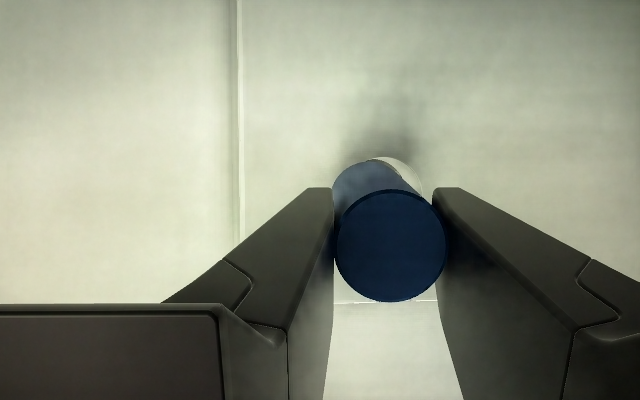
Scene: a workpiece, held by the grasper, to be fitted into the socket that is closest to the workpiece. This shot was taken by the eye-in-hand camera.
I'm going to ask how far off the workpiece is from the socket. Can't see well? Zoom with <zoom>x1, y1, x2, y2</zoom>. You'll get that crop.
<zoom>250, 70, 520, 340</zoom>
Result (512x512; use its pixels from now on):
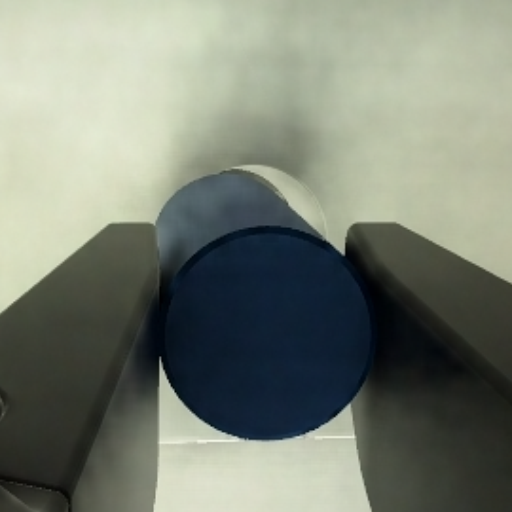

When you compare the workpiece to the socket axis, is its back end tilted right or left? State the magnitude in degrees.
7° left

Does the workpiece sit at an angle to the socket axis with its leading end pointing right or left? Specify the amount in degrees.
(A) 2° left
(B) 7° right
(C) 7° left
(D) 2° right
B

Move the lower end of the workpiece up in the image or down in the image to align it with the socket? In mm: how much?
0.7 mm up

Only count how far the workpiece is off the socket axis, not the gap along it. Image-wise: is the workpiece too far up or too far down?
Too far down

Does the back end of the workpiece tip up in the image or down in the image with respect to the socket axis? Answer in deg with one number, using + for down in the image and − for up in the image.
6

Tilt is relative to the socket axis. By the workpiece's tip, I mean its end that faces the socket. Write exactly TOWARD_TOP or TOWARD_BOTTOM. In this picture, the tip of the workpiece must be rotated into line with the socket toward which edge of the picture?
TOWARD_BOTTOM
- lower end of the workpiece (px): (224, 246)
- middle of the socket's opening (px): (253, 238)
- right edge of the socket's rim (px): (325, 238)
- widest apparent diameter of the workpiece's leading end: 147 px
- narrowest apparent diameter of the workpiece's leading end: 144 px
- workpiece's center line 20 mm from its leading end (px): (238, 274)
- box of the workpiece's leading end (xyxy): [151, 173, 297, 318]
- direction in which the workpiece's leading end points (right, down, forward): [0.00, -0.13, 0.99]

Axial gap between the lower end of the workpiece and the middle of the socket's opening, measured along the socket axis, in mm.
Unclear when looking along the axis: about 0 to 14 mm. A side view would settle it.
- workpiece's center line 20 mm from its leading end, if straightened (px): (264, 253)
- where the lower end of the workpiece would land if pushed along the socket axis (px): (214, 244)
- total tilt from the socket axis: 9°
